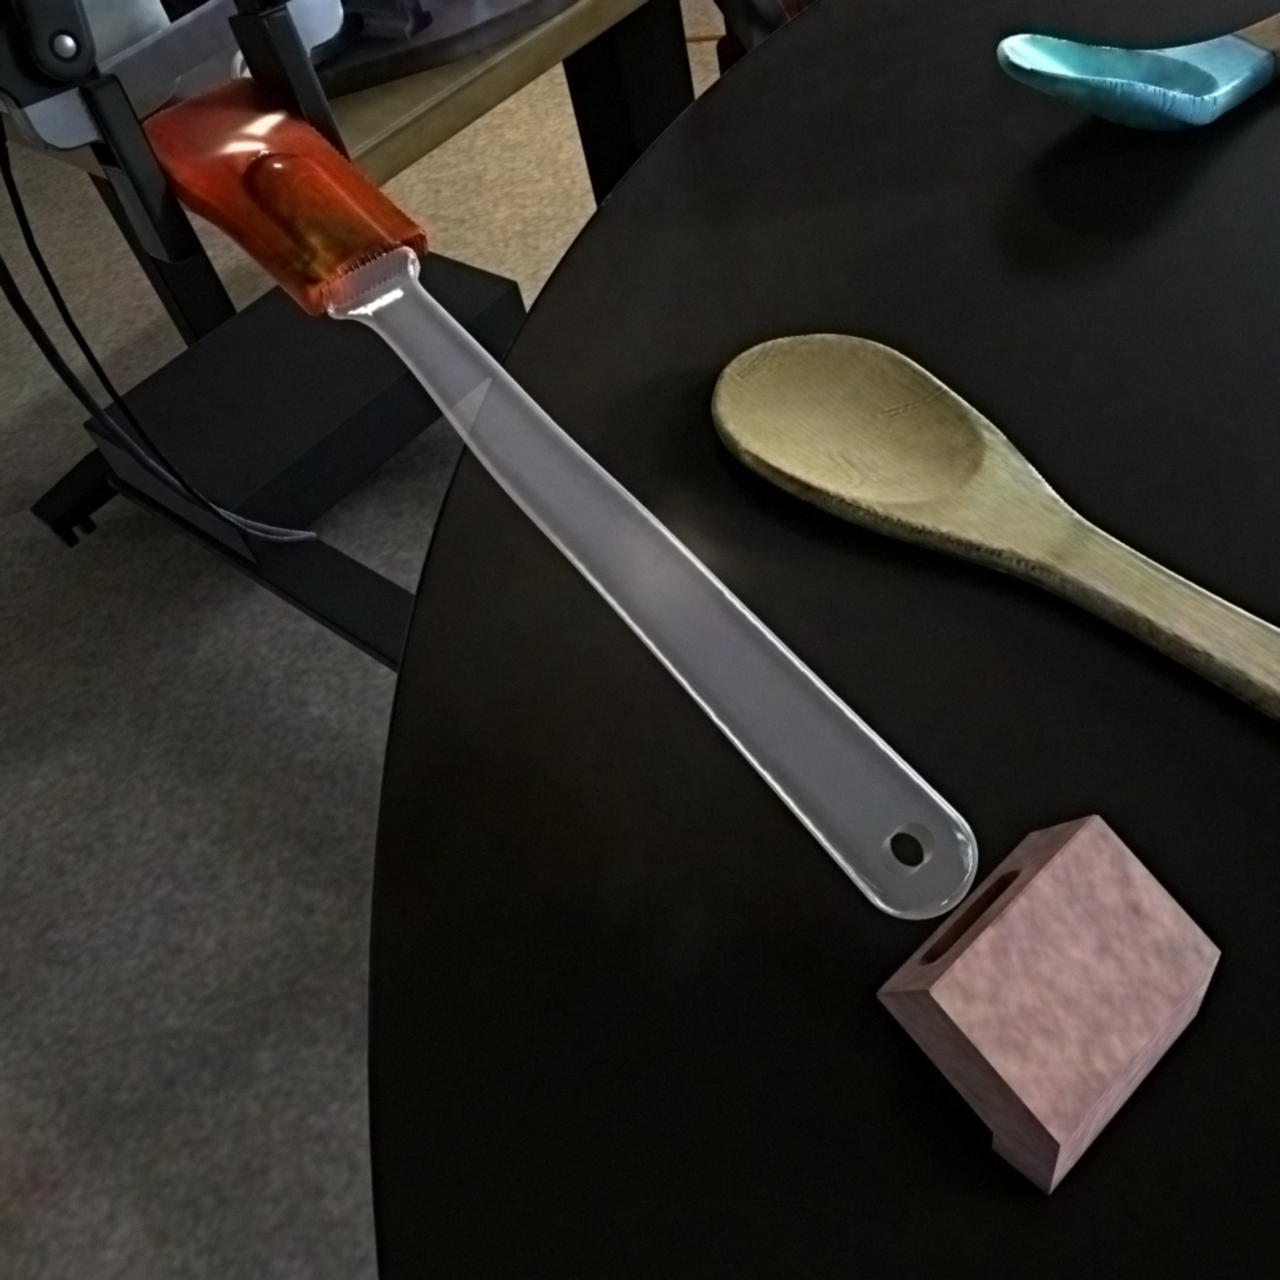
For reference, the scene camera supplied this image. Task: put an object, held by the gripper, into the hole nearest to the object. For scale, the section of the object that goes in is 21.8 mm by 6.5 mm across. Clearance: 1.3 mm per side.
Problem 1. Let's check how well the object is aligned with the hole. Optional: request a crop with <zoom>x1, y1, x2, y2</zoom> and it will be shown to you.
<zoom>590, 500, 1150, 1060</zoom>
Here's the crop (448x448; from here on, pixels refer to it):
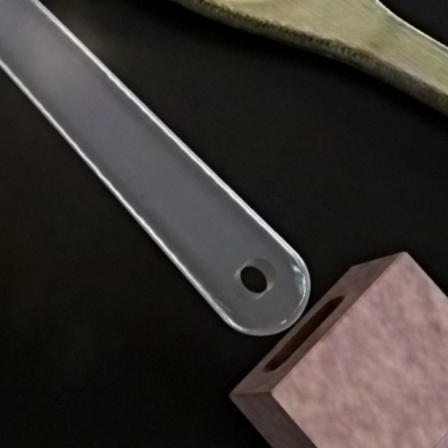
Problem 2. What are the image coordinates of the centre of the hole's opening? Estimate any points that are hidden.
(303, 333)
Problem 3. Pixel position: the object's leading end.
(295, 322)
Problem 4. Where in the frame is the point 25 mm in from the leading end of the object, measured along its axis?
(210, 235)
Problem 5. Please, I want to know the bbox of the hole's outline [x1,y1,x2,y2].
[262, 295, 344, 372]
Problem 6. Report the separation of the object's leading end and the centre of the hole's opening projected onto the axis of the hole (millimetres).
3
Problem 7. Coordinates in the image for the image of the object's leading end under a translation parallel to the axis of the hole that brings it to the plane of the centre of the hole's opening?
(304, 332)
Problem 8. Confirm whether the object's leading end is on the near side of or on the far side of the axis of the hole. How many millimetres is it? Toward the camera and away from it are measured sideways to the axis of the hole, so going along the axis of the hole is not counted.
0 mm
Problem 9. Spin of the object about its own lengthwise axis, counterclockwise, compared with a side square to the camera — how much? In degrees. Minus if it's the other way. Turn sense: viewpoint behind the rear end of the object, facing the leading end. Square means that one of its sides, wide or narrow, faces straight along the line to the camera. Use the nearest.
+20
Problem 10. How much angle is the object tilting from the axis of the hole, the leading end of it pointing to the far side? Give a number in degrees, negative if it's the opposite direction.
-10
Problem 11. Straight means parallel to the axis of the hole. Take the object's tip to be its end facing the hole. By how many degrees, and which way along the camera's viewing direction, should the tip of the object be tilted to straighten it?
10° away from the camera
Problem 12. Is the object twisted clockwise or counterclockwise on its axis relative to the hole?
Clockwise
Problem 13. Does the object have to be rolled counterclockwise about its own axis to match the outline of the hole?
Yes
